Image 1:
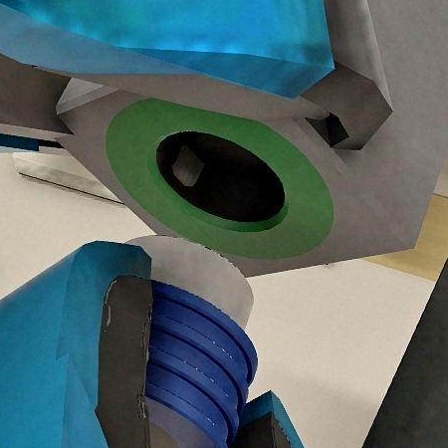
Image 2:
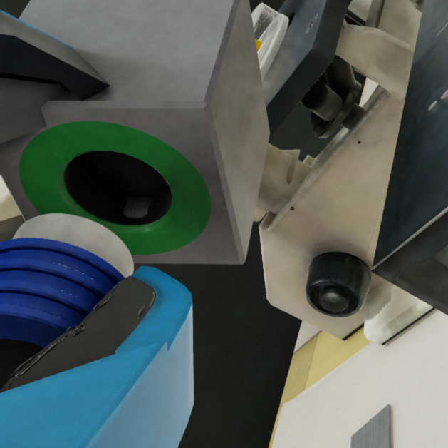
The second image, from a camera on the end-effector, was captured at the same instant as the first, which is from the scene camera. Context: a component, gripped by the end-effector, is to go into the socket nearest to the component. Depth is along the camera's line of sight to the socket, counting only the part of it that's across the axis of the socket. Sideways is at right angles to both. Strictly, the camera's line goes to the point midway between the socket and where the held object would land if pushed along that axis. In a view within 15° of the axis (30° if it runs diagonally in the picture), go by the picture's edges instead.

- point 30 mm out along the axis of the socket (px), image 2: [89, 269]
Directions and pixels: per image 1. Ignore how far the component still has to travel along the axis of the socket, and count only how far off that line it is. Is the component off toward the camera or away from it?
toward
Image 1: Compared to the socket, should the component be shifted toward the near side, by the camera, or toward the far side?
Toward the far side, 6.7 mm.
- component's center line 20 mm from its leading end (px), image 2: [50, 310]
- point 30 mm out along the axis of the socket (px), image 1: [168, 284]
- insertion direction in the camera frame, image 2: [0.03, -0.73, 0.68]
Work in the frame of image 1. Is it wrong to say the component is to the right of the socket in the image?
No
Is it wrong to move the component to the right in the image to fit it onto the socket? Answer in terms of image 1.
Yes
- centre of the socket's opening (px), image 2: [116, 193]
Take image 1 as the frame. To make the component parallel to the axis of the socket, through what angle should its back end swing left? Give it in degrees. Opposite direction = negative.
3
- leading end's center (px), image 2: [75, 254]
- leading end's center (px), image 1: [184, 279]
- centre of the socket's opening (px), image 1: [216, 182]
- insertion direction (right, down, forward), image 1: [0.37, -0.78, 0.50]
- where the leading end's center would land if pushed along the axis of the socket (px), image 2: [105, 176]
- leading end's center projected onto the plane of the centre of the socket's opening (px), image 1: [233, 173]
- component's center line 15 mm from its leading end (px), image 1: [161, 335]
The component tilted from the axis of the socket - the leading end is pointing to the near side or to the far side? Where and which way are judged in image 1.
far side
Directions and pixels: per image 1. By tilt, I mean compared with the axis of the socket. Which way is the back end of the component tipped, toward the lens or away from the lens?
Toward the lens
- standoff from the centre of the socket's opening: 30.7 mm
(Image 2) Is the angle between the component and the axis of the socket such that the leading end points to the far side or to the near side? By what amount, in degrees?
far side, 5°
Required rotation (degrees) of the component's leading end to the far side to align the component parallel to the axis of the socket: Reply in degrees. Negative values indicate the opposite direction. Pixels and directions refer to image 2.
-5
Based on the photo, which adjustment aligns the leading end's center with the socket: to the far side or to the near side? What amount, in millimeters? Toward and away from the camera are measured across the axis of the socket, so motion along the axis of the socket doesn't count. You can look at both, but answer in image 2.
far side, 5.5 mm
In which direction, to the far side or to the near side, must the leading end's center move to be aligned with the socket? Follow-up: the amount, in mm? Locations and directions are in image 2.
far side, 5.5 mm
